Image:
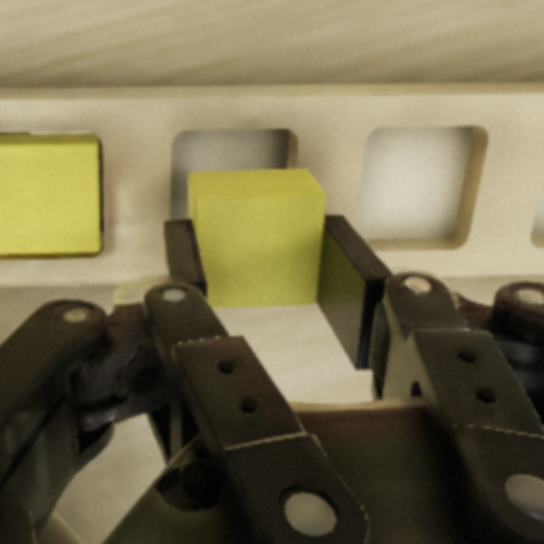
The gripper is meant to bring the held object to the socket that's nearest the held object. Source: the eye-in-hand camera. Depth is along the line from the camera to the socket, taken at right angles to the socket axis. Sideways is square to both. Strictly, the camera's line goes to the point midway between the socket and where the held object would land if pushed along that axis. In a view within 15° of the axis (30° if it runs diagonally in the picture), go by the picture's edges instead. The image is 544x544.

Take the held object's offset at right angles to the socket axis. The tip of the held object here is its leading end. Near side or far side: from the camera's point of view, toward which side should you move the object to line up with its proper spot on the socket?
Near side
